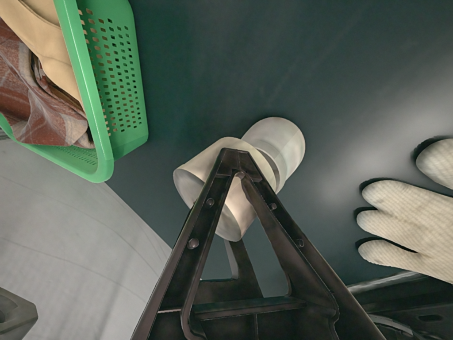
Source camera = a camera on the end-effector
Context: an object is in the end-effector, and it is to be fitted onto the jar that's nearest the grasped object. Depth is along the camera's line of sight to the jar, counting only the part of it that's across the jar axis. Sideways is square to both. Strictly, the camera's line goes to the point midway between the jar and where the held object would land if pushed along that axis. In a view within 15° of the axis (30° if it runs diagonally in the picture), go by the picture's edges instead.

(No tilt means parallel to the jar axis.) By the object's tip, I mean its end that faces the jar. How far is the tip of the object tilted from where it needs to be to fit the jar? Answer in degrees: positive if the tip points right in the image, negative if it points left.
+2°
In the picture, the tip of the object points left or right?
right
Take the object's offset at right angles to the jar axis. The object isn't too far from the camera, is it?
No, it isn't.
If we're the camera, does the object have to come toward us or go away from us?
away from us
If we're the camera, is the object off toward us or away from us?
toward us
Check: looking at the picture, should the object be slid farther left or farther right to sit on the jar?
Farther right
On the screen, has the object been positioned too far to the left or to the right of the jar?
It has been positioned too far to the left.
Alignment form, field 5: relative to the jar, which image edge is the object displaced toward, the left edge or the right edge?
Left edge
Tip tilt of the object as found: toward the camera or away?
As found, the tip is tilted 23° toward the camera.
